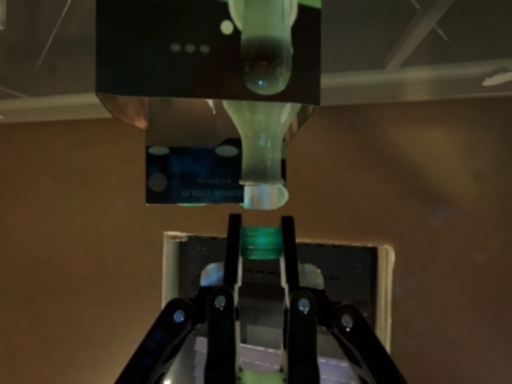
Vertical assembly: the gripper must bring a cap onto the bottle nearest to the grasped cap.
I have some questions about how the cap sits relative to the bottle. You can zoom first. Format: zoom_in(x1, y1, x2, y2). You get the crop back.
zoom_in(200, 170, 300, 270)
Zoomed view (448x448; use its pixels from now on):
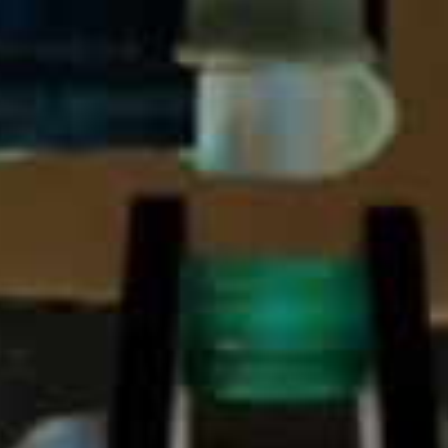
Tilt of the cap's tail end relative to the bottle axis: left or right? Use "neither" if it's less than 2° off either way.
neither
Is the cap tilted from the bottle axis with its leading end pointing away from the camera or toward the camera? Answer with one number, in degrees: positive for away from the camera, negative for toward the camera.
11
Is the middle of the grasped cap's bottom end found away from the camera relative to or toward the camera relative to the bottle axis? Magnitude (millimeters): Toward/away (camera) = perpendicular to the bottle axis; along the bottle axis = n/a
Can't tell exactly from this view: somewhere between 16 mm toward and 12 mm away. I'd look again from closer, or from another side.
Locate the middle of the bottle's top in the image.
(272, 169)
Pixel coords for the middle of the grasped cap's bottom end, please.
(273, 256)
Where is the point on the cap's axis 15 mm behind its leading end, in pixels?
(272, 372)
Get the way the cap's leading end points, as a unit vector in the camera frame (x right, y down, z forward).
[0.01, -0.98, 0.19]
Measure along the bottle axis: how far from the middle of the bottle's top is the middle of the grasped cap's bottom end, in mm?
12 mm
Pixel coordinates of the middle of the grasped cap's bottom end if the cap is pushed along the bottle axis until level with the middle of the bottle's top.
(275, 169)
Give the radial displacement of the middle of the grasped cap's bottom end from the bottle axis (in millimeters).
0 mm
